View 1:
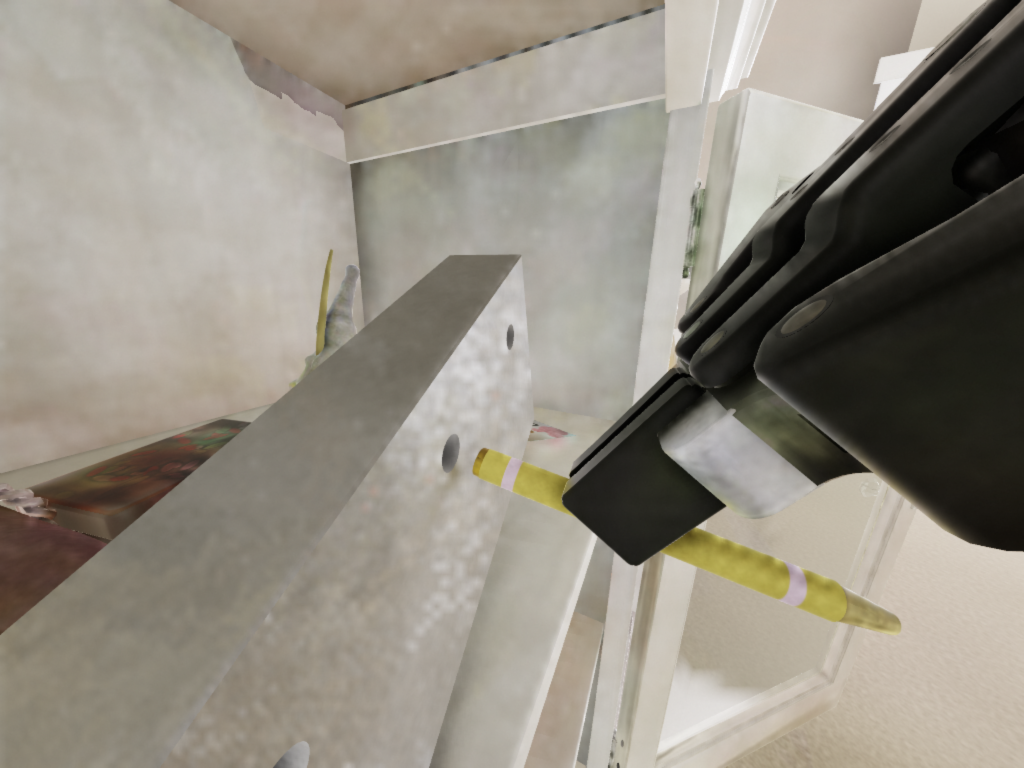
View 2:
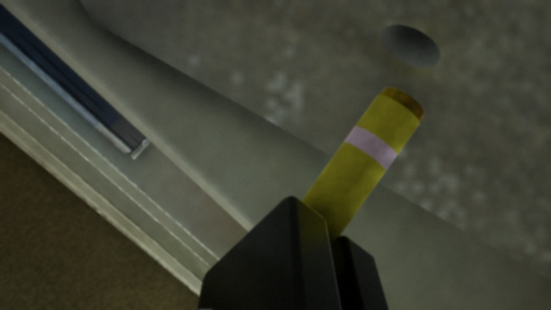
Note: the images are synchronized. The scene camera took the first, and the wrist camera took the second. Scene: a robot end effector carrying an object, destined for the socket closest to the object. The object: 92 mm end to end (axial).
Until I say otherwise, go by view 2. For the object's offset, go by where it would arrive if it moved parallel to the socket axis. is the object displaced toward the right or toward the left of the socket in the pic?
toward the right
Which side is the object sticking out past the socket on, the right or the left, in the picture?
right
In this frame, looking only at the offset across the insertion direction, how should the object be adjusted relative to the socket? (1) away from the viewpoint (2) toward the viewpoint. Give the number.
2
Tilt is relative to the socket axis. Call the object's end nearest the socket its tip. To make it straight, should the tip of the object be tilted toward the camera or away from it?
The tip should be tilted 11° away from the camera.
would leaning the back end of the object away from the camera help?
no
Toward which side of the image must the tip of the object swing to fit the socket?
Left
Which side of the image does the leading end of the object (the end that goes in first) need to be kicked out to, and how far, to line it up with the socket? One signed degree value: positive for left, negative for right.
7°
